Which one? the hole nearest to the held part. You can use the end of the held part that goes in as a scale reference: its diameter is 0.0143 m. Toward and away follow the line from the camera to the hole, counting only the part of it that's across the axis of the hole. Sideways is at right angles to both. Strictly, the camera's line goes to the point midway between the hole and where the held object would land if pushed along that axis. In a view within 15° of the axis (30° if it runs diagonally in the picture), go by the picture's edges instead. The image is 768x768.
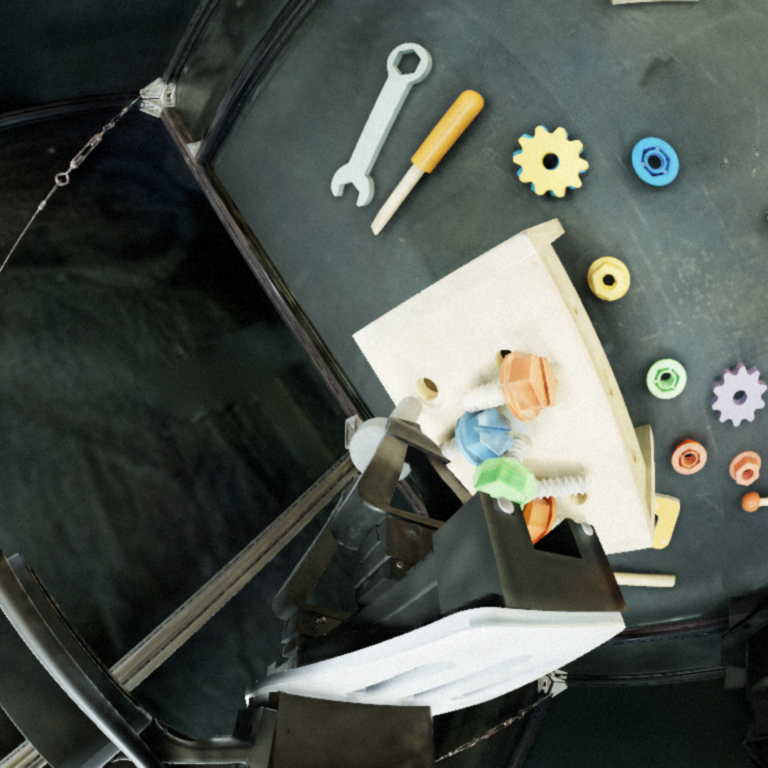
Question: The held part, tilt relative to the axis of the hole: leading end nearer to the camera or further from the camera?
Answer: further
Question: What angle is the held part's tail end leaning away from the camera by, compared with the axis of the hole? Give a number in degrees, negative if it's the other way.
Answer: -13
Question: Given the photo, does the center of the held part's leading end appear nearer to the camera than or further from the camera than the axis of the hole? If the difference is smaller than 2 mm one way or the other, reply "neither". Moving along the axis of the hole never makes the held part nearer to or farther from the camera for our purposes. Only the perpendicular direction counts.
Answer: further
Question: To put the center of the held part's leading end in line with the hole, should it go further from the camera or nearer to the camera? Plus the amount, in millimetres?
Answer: nearer, 8.9 mm
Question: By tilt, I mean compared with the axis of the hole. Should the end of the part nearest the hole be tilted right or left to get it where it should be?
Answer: right
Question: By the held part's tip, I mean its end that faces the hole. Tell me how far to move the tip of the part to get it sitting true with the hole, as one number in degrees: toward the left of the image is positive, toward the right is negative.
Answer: -6°
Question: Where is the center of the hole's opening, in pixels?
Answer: [426, 389]
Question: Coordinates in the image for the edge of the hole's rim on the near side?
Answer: [433, 382]
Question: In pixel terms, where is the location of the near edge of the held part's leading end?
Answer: [418, 399]
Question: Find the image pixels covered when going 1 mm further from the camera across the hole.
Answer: 1.3
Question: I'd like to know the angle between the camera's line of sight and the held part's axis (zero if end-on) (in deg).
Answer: 31°
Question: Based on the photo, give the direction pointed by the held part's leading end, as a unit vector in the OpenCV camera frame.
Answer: [0.33, -0.38, 0.86]
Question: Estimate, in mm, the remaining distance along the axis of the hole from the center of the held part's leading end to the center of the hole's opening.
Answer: 10.7 mm
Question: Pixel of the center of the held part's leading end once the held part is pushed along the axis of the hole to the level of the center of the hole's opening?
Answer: [419, 398]
